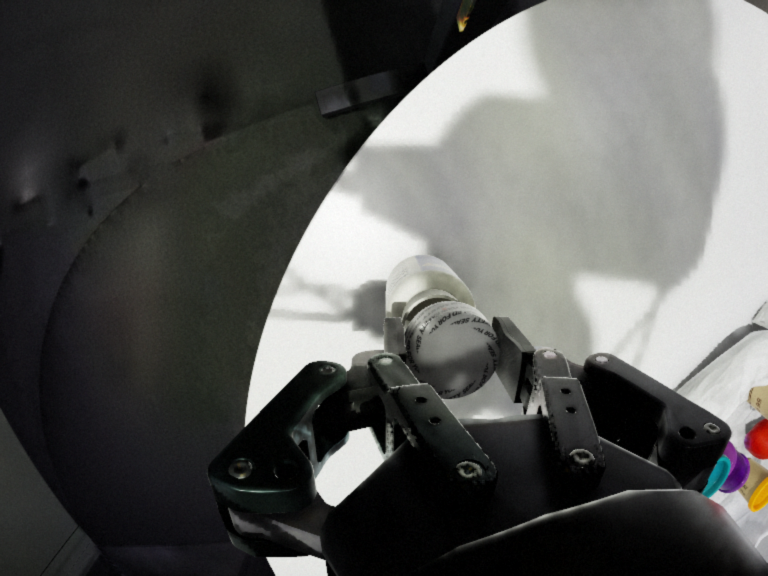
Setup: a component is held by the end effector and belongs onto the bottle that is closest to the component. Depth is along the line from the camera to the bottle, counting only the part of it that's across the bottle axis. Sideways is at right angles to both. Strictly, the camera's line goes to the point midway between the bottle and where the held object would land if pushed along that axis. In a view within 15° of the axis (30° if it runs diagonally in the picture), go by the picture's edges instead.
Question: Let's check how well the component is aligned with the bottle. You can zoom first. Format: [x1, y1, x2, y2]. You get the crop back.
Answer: [360, 260, 510, 410]
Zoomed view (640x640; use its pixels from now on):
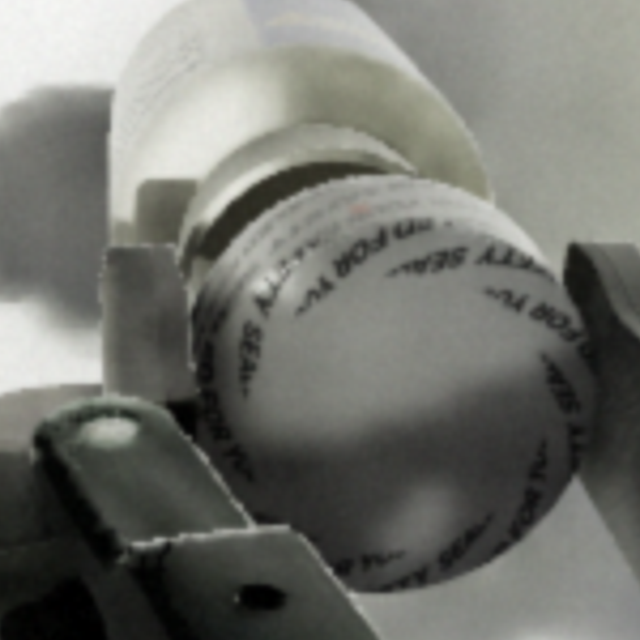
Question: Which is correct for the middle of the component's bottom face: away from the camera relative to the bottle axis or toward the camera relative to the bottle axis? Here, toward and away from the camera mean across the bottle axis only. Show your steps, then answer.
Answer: Leading end at (367, 343), bottle at (327, 298)
Gap along the axis ≈ 6.6 mm
Pushed straight on, it lands at (358, 322)
Its miss has a component of 33.7 px away from the camera
Scale that way ≈ 8.73 px/mm
Offset = 33.7 / 8.73 = 3.9 mm
Final answer: Away
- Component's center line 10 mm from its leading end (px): (384, 385)
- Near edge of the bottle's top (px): (271, 159)
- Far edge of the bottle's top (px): (379, 429)
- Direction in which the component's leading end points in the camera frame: [-0.02, -0.29, 0.96]
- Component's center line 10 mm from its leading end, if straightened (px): (382, 379)
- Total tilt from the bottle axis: 4°
